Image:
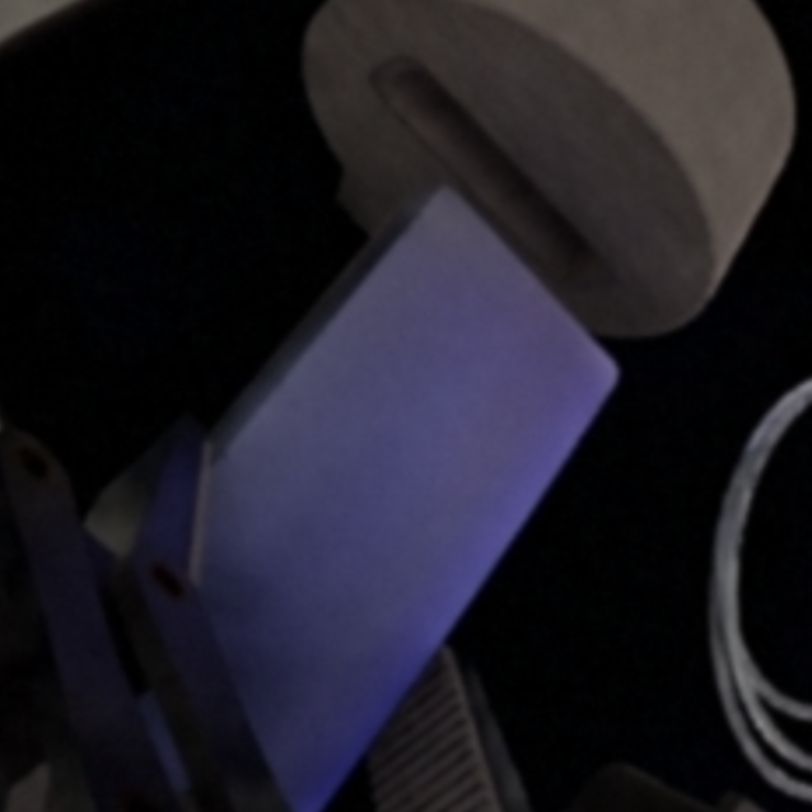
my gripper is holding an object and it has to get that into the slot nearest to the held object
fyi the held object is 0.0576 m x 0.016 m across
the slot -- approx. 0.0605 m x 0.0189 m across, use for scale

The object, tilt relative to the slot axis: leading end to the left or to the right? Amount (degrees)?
1.5 degrees right

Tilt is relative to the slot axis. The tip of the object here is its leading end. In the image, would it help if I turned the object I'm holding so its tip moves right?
No

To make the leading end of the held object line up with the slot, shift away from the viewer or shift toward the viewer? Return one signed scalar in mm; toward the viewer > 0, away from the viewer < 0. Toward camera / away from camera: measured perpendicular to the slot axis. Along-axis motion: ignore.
+2.7

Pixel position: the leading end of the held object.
(522, 280)

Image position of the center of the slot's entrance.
(494, 180)

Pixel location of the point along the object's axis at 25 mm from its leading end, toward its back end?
(453, 373)

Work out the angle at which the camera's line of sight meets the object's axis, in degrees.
63.7

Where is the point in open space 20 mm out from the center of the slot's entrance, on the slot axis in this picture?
(441, 250)

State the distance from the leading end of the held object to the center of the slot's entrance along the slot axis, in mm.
13.5

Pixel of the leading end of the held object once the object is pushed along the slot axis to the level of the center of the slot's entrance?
(555, 232)
